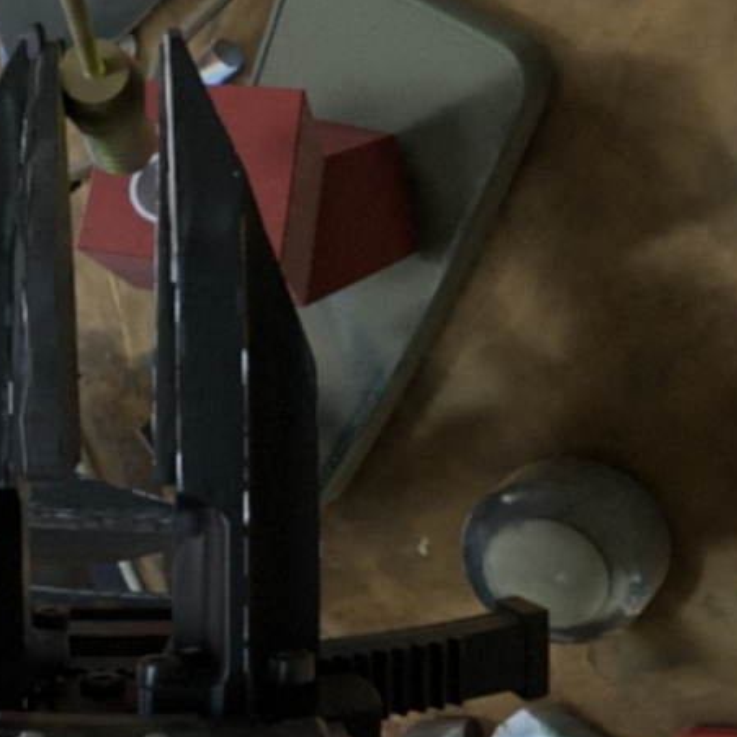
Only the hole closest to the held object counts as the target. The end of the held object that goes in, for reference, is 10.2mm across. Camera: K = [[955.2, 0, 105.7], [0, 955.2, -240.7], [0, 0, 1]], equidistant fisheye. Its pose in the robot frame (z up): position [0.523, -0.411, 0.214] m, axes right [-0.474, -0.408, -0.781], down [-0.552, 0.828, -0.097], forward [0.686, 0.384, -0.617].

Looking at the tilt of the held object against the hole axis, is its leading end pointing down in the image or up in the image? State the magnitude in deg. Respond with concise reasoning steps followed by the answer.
Leading end at (125,151)
50 mm back along its center line: (82,41)
If it were straight, that would be at (6,11)
The difference has a component of 35.7 px down in the image
At about 8.21 px/mm, that's 35.7 / 8.21 = 4.3 mm
Its tail end leans asin(4.3 / 50) = 5° that way, so its leading end points up in the image
Final answer: up, 5 degrees
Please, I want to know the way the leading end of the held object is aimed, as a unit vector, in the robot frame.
[0.16, 0.76, -0.63]
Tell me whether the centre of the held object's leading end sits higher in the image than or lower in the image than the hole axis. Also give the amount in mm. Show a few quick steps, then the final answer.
Leading end at (125,151), hole at (166,187)
Gap along the axis ≈ 31.5 mm
Pushed straight in, it lands at (171,202)
Its miss has a component of 15.9 px down in the image
Scale that way ≈ 5.1 px/mm
Offset = 15.9 / 5.1 = 3.1 mm
Final answer: lower, 3.1 mm
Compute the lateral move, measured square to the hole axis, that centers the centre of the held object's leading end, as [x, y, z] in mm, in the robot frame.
[3.1, -0.6, -0.6]
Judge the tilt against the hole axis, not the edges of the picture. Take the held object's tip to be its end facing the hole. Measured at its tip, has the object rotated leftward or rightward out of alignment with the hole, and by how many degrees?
Leftward, 10°
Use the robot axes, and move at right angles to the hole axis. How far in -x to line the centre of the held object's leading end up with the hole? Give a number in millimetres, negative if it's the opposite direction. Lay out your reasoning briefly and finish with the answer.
Move right ≈ -0.7 mm, along [-0.49, -0.63, -0.60]
Move down in the image ≈ -3.1 mm, along [-0.87, 0.36, 0.34]
x: -0.7 × -0.49 + -3.1 × -0.87 = 3.0 mm
Final answer: -3.0
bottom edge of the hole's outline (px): (167,217)
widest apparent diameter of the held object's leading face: 56 px
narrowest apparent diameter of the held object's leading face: 52 px
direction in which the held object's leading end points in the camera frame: [0.11, 0.60, 0.79]
